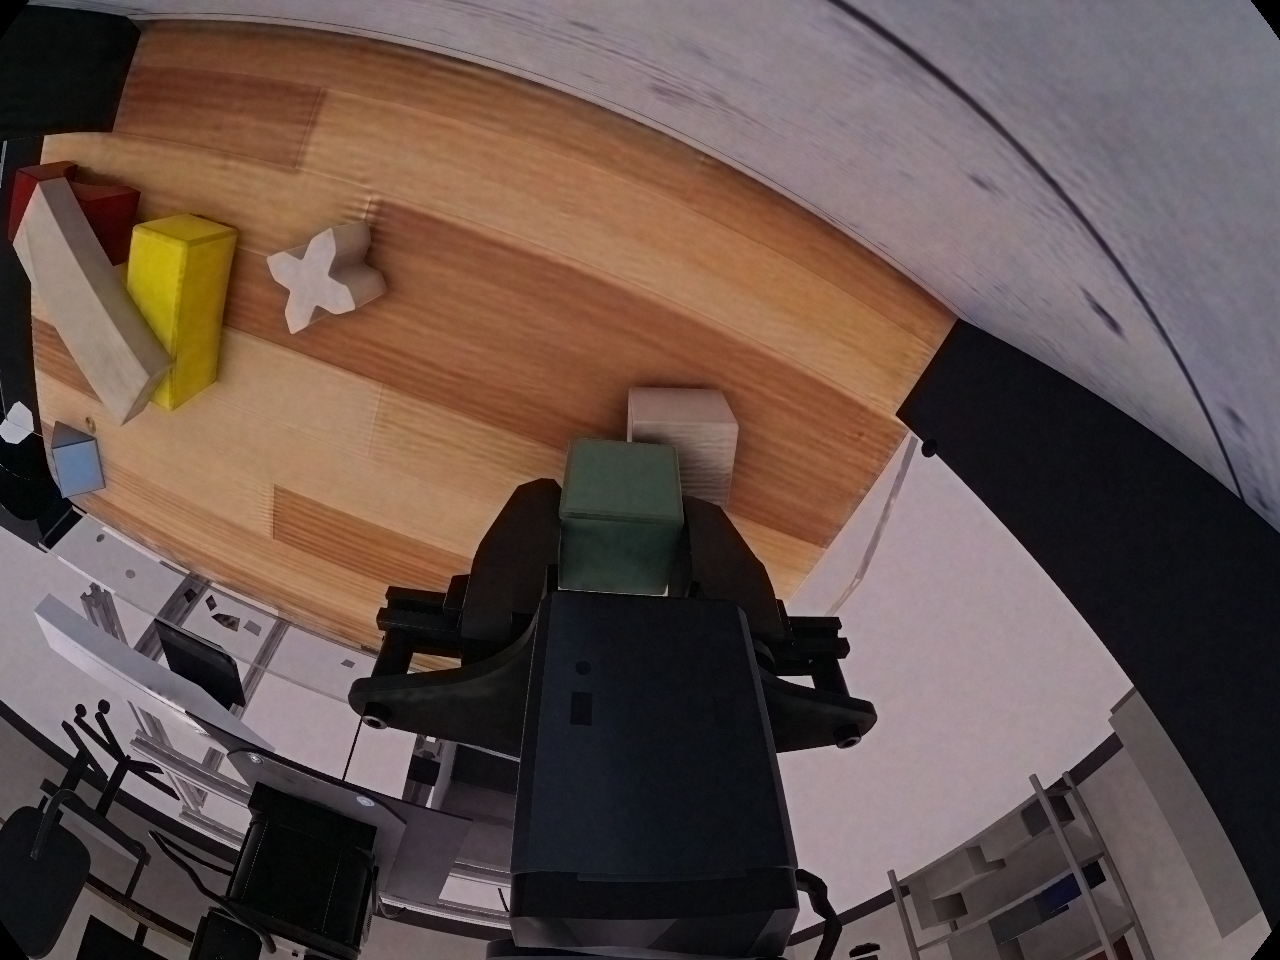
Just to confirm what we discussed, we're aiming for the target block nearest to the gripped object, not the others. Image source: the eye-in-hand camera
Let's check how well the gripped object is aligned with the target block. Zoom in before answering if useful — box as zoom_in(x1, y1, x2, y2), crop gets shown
zoom_in(440, 290, 820, 670)
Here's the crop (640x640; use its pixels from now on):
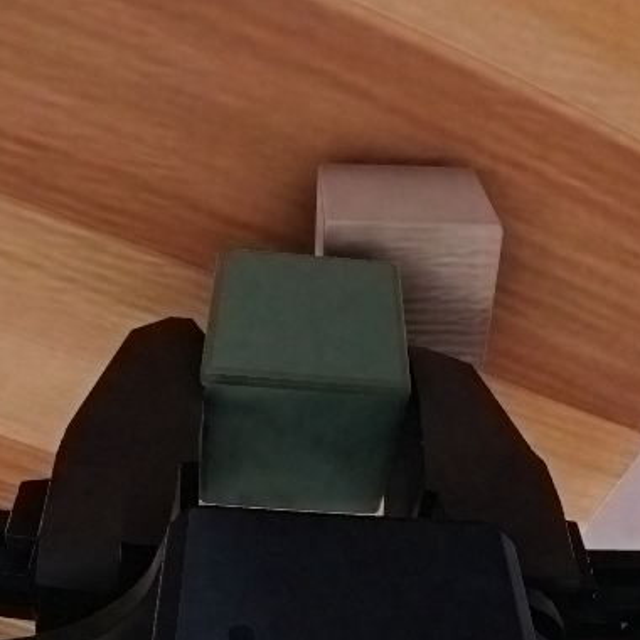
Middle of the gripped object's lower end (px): (300, 321)
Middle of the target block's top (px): (408, 303)
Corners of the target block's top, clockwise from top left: (323, 222), (505, 227), (483, 375), (317, 373)
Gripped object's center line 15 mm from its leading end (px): (299, 385)
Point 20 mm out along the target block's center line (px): (424, 367)
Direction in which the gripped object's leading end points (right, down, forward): [-0.02, -0.67, 0.75]
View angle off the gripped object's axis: 42°
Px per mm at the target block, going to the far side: 5.0
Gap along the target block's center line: 3 mm
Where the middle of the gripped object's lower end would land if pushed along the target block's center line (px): (300, 312)
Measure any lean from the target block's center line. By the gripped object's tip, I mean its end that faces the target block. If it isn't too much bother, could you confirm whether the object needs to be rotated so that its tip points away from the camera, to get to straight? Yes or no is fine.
Yes
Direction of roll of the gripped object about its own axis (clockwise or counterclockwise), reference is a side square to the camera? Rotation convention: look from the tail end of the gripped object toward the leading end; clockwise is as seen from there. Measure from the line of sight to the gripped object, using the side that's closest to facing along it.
Clockwise
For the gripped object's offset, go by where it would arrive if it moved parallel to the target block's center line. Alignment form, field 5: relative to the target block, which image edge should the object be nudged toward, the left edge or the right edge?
Right edge
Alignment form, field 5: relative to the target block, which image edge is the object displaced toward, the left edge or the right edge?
Left edge
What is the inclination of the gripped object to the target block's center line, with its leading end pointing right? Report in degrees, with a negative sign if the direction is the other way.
+3
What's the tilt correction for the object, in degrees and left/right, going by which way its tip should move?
3° left
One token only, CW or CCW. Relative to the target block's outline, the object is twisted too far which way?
CW
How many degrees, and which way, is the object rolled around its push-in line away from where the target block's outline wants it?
4° clockwise.
